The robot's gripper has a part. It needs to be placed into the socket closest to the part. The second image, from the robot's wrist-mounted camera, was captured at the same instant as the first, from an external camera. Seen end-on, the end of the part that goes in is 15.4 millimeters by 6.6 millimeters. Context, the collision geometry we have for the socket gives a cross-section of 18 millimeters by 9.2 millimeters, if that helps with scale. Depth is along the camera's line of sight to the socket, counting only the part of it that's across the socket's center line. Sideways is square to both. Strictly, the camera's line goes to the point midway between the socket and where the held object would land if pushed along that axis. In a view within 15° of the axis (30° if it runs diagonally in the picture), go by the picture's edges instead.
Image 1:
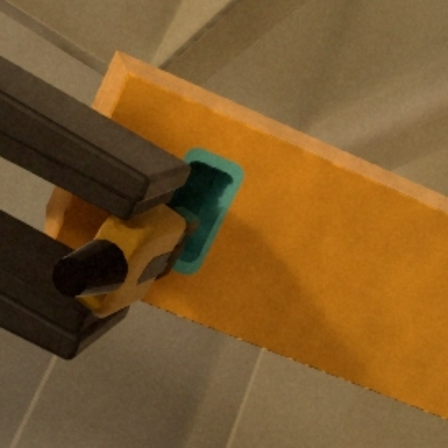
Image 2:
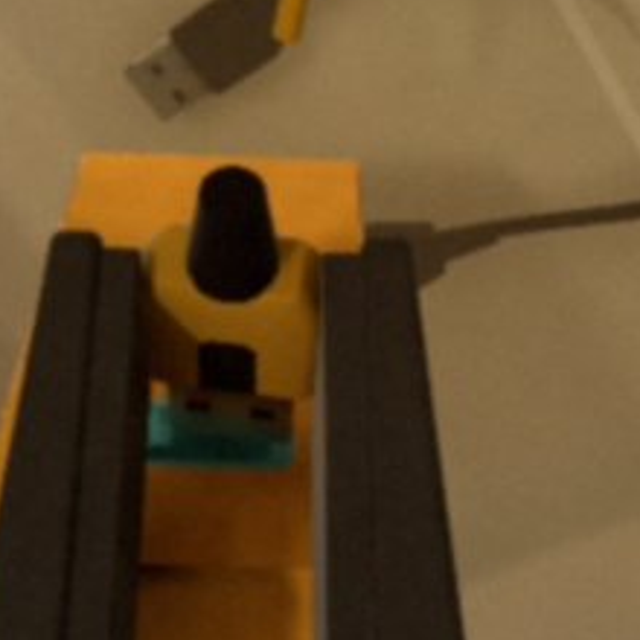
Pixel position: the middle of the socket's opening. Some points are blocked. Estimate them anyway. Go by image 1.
(192, 212)
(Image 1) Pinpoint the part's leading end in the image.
(174, 240)
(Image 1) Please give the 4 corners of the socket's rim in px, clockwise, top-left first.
(190, 157), (237, 177), (194, 265), (148, 247)
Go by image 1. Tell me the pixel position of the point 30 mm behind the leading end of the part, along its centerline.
(100, 266)
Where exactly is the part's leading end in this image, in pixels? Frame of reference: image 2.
(233, 417)
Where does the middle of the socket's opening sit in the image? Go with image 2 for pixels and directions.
(181, 432)
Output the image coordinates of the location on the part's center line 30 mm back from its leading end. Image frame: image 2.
(232, 256)
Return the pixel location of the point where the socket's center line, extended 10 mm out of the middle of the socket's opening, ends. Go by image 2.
(181, 346)
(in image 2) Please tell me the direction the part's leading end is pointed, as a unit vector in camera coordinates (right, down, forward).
[-0.03, 0.50, 0.86]
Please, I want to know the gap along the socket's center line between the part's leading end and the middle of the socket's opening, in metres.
0.0031 m
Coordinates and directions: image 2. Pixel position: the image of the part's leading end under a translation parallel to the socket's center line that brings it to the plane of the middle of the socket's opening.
(233, 444)
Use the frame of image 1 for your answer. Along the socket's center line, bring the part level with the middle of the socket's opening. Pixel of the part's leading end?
(172, 234)
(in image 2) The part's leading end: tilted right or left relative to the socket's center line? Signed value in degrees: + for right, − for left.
1
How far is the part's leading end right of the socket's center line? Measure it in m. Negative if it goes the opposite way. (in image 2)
0.0051
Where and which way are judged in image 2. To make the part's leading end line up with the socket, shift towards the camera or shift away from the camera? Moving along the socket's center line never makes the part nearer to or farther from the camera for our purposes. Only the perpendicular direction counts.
away
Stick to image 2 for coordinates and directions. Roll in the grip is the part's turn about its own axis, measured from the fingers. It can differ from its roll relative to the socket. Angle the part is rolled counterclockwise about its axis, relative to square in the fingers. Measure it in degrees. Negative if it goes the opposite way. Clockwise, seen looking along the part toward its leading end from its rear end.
-7
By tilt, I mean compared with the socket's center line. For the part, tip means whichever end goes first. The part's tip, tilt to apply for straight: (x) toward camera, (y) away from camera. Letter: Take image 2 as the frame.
x
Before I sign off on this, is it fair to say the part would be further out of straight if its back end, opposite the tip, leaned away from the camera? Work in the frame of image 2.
No
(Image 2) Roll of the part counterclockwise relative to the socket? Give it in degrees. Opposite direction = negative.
-6
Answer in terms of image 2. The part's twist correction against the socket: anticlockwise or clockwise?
The twist correction is anticlockwise.
